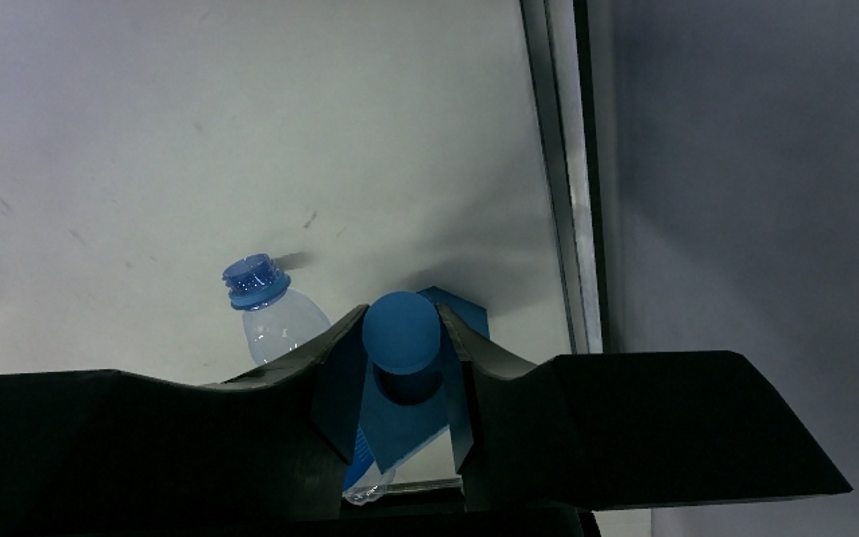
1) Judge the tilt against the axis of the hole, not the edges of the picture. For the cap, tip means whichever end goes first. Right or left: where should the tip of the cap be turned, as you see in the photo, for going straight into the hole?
right
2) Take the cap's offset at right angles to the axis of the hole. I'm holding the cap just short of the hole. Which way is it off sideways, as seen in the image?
Right.
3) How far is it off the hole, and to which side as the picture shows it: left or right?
3.6 mm to the right
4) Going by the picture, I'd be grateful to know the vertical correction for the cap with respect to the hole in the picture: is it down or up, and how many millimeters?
Down, 8.5 mm
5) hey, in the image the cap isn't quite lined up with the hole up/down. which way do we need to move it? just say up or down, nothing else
down
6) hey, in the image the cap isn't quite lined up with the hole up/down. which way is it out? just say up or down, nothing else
up
